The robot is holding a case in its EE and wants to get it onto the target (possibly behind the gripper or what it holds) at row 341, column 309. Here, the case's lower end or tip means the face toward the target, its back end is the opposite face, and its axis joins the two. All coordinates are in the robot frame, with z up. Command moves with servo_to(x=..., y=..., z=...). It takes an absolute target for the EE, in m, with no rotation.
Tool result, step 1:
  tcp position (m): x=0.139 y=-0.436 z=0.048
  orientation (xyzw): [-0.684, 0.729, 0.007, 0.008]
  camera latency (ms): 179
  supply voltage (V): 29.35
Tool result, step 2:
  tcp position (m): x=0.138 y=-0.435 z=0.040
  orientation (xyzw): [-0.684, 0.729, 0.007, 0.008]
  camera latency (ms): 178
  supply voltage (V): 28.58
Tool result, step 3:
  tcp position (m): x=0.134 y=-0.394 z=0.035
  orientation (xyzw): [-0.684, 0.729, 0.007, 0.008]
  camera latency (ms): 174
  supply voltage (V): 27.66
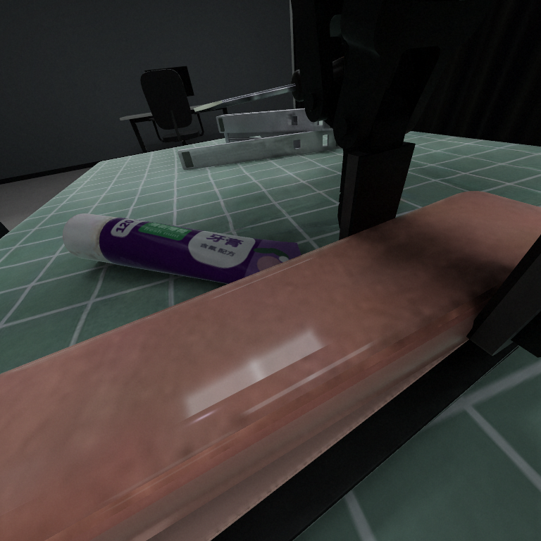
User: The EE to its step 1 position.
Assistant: servo_to(x=0.139, y=-0.436, z=0.048)
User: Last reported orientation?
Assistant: [-0.684, 0.729, 0.007, 0.008]
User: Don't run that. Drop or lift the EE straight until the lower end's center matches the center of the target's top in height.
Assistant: servo_to(x=0.134, y=-0.394, z=0.030)
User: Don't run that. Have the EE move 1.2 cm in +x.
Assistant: servo_to(x=0.146, y=-0.394, z=0.035)
